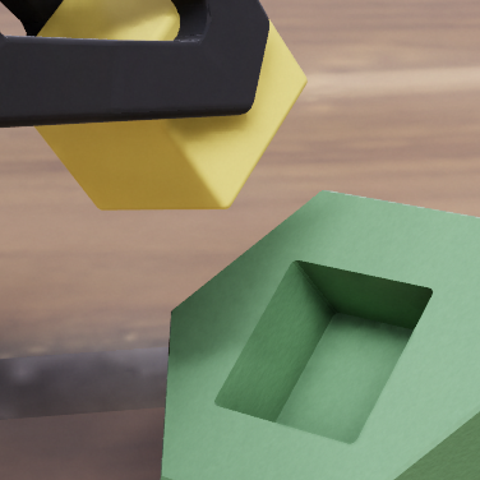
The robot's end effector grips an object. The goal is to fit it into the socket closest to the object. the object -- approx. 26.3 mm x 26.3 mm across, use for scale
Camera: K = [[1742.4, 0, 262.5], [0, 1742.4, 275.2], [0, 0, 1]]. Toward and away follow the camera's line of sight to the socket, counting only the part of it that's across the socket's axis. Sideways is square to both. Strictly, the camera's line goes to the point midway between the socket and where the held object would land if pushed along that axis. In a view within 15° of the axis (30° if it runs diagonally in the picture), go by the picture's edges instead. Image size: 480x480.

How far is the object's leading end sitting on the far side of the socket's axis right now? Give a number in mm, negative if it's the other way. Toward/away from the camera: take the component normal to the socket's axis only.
17.2
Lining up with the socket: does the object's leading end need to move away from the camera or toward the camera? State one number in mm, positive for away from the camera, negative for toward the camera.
-17.2
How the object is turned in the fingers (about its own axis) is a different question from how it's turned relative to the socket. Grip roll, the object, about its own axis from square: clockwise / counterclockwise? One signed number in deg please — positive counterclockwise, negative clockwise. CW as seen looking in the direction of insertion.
1
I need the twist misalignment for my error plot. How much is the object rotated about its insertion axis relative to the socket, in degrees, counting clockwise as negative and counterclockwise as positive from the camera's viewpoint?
6°
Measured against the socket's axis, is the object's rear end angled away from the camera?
yes
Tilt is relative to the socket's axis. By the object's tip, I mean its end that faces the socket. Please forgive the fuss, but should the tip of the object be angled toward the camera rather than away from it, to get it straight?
No
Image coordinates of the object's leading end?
[204, 147]
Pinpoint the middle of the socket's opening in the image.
[322, 347]
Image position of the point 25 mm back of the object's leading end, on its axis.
[114, 20]
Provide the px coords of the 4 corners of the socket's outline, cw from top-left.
[293, 259], [435, 289], [353, 445], [212, 404]
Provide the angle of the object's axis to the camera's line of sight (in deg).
59°
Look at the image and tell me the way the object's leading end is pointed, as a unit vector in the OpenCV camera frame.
[0.48, 0.66, 0.58]
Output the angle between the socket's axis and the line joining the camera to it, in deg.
42°
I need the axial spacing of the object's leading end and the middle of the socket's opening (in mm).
31.2 mm
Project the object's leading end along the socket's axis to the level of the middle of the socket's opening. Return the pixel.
[297, 265]
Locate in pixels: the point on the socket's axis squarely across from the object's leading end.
[226, 231]
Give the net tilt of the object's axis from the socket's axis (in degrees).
10°
